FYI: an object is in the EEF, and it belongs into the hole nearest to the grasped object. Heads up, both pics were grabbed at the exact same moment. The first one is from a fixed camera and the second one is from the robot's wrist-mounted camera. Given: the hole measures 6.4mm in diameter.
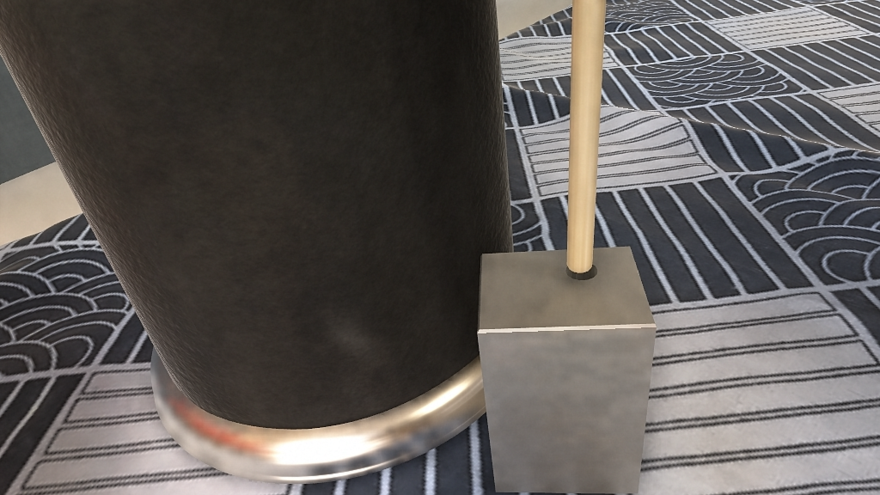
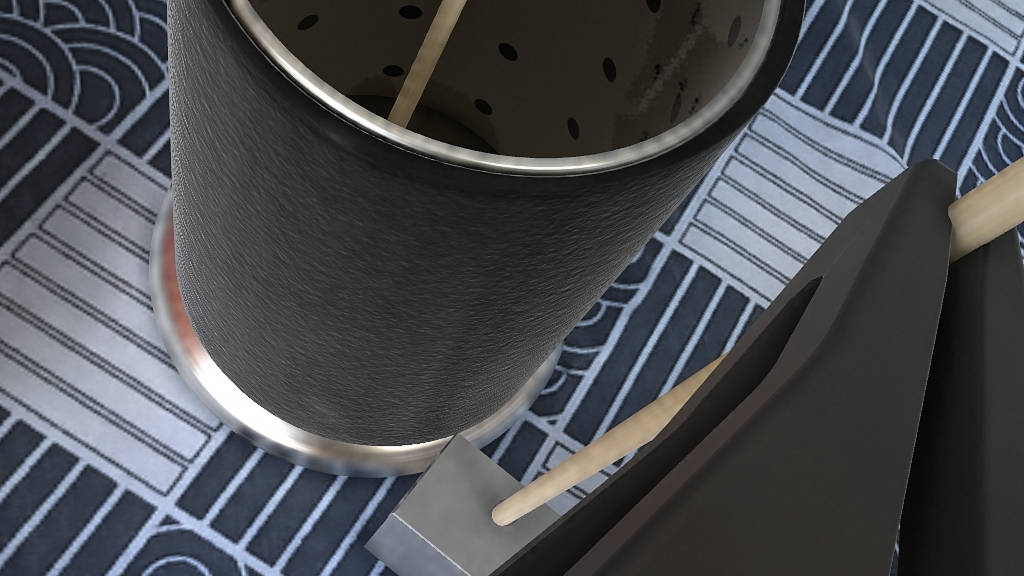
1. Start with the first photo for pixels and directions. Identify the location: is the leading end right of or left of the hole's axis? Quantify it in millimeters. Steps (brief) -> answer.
Leading end at [579, 266], hole at [581, 270]
Gap along the axis ≈ 2.4 mm
Pushed straight in, it lands at [579, 276]
Its miss has a component of 2.1 px left
Scale that way ≈ 5.09 px/mm
Offset = 2.1 / 5.09 = 0.4 mm
Answer: 0.4 mm left
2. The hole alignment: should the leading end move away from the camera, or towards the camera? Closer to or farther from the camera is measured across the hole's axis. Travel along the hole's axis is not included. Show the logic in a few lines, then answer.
The first photo: leading end at [579, 266], hole at [581, 270]
The second photo: leading end at [501, 515], hole at [506, 512]
Let g be the gap along the axis, d the offset away from the first photo's camera, and s the offset to the right in the first photo
s ≈ -0.4 mm
In the first photo it looks 0.8 mm out along the axis: 0.8 g + 0.6 d = 0.8
In the second photo it looks -1.2 mm out along the axis: 0.3 g + 0.94 d + 0.15 s = -1.2
Solving: g = 2.5 mm, d = -2.0 mm
Answer: Away
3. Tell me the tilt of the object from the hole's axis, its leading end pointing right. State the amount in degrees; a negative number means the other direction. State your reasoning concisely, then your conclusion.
Leading end at [579, 266]
30 mm back along its center line: [584, 126]
If it were straight, that would be at [581, 124]
The difference has a component of 3.4 px right
At about 6.07 px/mm, that's 3.4 / 6.07 = 0.6 mm
Its back end leans asin(0.6 / 30) = 1° that way, so its leading end points left
Answer: -1
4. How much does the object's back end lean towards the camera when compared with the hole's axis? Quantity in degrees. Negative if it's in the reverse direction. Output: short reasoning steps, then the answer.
If it were straight, the object would be seen about 54° from end-on
It's seen about 52° from end-on
Its back end leans 54 - 52 = 2° towards the camera, so its leading end points away from the camera
Answer: 2
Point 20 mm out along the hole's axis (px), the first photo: [582, 183]
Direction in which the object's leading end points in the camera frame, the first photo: [0.11, 0.81, 0.58]
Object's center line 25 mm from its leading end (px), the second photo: [529, 498]
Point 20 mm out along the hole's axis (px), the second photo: [528, 496]
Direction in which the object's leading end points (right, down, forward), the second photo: [-0.24, 0.33, 0.91]
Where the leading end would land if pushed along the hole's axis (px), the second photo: [499, 517]
